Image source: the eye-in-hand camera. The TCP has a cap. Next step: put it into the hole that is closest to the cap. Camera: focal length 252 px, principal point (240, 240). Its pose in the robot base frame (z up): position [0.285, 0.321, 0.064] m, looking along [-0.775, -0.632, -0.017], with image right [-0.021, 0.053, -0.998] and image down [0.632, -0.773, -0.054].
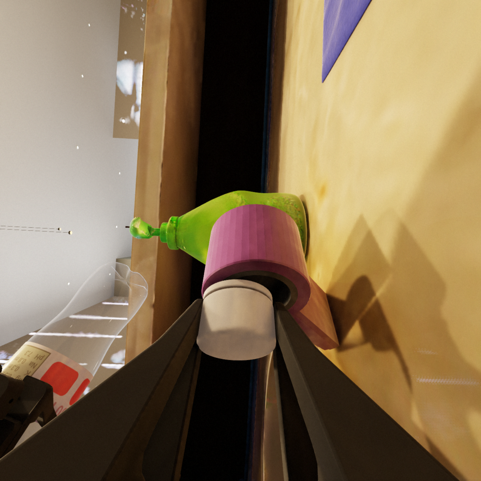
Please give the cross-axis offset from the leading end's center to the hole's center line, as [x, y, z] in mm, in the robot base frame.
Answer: [-0.1, -1.4, -8.3]

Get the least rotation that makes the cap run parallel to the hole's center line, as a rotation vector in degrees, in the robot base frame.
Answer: [0, 0, 3]

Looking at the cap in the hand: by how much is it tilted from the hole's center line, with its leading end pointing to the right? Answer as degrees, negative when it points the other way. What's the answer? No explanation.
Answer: 0

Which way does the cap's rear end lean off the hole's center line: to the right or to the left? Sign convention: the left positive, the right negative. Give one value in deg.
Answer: 0

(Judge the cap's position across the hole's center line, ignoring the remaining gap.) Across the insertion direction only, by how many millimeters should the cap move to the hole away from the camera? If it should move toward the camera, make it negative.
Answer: +2.0 mm

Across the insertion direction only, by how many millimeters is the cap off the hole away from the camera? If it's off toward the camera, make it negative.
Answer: -2.0 mm

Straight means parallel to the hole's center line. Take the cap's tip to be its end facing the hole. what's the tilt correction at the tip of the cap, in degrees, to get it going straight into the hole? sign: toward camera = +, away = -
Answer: -3°

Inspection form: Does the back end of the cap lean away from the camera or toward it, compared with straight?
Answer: The back end leans 3° away from the camera.

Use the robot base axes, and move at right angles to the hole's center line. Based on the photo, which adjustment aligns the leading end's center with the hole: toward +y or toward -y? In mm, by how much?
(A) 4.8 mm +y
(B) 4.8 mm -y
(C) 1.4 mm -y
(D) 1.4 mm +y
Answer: C

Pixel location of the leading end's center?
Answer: (237, 298)

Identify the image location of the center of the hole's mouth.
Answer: (255, 296)

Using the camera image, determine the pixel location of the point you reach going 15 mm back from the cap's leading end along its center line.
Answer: (236, 331)

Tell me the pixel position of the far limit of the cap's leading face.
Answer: (238, 315)

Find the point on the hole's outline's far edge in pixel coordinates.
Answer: (255, 315)

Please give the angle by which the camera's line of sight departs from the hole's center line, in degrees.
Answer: 56

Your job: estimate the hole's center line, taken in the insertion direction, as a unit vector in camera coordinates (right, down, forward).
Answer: [0.02, -0.69, 0.73]

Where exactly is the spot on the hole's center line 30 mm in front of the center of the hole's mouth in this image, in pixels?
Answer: (257, 365)

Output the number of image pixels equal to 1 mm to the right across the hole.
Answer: 2.2

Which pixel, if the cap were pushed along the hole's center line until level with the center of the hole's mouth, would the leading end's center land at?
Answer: (237, 294)

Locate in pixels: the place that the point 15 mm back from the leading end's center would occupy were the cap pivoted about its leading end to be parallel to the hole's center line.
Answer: (236, 330)

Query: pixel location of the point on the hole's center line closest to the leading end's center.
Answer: (256, 301)
